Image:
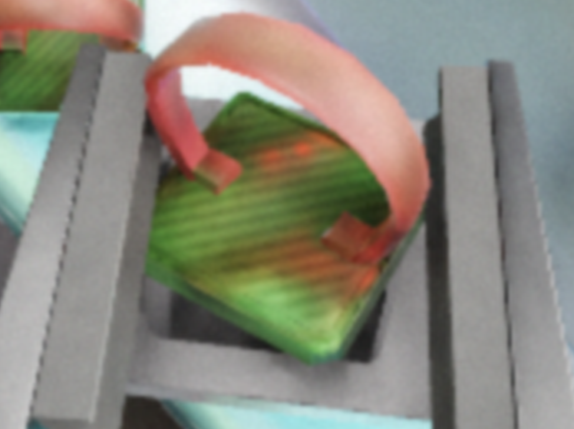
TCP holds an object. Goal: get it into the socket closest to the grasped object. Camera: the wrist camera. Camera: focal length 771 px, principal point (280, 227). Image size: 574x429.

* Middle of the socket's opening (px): (274, 243)
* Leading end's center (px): (280, 234)
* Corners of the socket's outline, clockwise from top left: (167, 131), (410, 157), (393, 366), (130, 334)
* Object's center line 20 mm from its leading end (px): (280, 171)
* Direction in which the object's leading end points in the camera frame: [0.01, 0.54, 0.84]
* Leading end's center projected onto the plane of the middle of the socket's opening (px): (281, 244)
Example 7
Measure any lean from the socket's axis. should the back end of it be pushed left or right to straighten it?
left
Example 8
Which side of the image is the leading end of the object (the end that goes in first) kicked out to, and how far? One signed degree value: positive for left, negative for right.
2°
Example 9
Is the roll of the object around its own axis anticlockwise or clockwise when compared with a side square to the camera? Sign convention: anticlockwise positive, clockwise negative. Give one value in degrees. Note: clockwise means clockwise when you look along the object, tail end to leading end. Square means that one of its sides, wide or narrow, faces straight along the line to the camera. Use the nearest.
-31
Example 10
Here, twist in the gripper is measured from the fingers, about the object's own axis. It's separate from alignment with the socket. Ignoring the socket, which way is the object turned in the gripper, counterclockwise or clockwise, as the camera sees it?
It's turned clockwise in the gripper.
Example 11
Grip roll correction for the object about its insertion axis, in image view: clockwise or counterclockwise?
counterclockwise
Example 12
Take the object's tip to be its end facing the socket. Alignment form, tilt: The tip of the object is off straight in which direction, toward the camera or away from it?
The tip is off straight by 16° toward the camera.
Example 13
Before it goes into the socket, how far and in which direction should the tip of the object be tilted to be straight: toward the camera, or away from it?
16° away from the camera
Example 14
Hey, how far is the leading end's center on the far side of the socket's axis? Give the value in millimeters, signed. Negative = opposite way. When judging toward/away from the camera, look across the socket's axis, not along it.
-0.3
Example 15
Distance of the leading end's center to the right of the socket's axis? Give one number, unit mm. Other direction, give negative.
1.3
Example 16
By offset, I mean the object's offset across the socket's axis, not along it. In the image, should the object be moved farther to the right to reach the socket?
No
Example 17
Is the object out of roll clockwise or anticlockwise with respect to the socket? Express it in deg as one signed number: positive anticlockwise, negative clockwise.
-24
